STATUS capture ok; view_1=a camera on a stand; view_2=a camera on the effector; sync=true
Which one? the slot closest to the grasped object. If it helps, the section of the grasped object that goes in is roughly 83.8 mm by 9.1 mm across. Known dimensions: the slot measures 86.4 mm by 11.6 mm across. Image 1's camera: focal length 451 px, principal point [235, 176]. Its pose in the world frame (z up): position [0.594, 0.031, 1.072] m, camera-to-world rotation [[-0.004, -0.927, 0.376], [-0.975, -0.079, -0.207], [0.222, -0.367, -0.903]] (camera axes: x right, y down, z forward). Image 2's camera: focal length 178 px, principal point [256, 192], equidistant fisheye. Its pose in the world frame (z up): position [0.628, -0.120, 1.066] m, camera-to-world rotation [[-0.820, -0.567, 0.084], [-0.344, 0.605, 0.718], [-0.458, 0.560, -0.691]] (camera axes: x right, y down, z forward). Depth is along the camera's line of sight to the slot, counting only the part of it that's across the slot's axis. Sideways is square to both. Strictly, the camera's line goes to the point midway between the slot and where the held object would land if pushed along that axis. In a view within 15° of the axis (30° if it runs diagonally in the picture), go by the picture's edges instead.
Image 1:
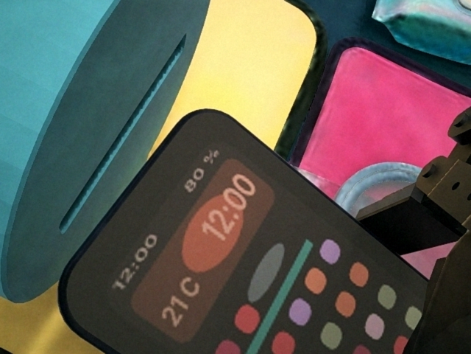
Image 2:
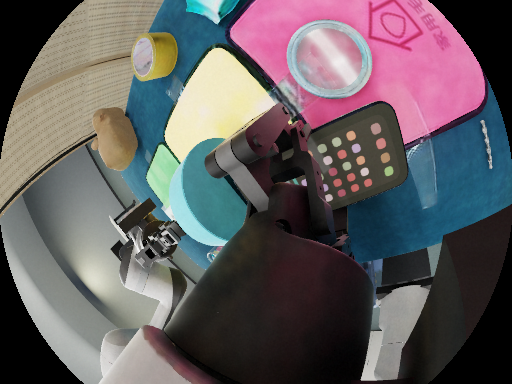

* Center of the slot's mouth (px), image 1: [130, 124]
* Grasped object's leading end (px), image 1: [126, 187]
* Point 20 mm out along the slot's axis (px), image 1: [181, 150]
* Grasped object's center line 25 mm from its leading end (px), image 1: [190, 234]
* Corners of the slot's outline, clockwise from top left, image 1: [187, 30], [183, 49], [62, 235], [57, 226]
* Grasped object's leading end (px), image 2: [250, 203]
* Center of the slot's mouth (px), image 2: [235, 185]
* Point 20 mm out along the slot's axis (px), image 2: [245, 179]
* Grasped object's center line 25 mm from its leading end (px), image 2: [268, 195]
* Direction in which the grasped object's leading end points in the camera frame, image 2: [-0.80, 0.35, 0.49]
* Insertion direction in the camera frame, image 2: [-0.65, 0.32, 0.69]
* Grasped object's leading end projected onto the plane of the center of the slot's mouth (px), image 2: [243, 206]
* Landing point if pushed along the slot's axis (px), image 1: [91, 169]

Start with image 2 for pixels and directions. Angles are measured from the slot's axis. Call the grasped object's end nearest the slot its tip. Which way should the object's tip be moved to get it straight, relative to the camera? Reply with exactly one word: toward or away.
away

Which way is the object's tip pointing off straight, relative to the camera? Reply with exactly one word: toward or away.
toward

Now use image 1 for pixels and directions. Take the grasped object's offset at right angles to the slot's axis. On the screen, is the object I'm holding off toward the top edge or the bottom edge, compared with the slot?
bottom

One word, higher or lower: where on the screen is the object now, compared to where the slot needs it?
lower

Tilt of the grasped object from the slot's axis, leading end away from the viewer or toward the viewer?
Toward

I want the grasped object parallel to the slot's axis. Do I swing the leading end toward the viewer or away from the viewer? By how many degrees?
9.5 degrees away

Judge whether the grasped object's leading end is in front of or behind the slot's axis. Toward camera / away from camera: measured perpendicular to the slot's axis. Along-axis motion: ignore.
In front

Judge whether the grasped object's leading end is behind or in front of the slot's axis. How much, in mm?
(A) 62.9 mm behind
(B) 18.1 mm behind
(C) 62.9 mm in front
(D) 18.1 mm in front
D
